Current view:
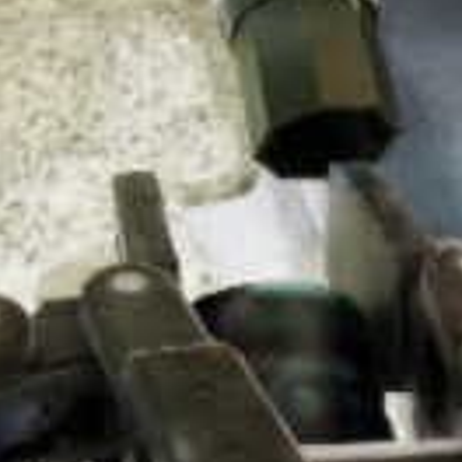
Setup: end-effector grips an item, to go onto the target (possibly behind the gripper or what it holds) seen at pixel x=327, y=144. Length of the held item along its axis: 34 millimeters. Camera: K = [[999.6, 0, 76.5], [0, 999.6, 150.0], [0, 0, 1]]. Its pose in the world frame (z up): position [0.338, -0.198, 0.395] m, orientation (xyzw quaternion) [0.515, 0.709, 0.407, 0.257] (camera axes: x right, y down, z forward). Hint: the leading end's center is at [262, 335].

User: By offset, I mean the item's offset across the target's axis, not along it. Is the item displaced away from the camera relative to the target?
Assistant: No

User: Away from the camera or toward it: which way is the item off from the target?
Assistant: toward

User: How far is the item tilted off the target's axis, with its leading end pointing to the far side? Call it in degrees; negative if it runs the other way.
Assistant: 8

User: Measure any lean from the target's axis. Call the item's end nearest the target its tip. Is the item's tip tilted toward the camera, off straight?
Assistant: No.

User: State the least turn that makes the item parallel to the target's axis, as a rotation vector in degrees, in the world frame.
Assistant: [-4, 7, 0]

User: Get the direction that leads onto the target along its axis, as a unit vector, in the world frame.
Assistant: [0.00, 0.00, -1.00]

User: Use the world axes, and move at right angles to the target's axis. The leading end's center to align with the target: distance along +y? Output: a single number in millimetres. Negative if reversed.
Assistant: 16.5
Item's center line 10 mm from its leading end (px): [273, 395]
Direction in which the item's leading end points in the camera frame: [-0.04, -0.76, 0.65]

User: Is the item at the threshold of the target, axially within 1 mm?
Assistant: No
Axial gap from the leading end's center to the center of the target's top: 34.7 mm
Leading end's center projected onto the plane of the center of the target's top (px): [231, 144]
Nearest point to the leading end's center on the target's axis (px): [369, 333]
